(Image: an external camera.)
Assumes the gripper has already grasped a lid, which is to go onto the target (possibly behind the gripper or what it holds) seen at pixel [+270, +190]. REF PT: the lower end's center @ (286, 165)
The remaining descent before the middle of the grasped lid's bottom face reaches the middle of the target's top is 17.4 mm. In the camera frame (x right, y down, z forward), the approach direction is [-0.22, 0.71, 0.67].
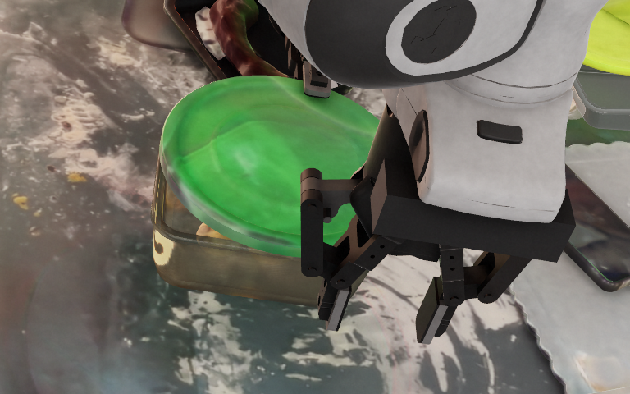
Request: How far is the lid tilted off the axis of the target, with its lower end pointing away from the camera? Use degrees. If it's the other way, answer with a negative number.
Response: 0
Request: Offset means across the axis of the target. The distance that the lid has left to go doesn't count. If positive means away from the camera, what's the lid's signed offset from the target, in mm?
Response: +13.2 mm
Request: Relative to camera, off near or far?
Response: Far
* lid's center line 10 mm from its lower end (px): (288, 155)
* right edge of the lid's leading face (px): (408, 199)
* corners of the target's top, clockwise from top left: (162, 115), (378, 151), (386, 269), (148, 233)
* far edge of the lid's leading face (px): (306, 91)
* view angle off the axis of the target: 48°
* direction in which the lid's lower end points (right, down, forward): [-0.22, 0.72, 0.66]
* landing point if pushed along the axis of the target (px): (281, 181)
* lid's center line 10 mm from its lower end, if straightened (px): (288, 155)
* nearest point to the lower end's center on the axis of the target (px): (275, 173)
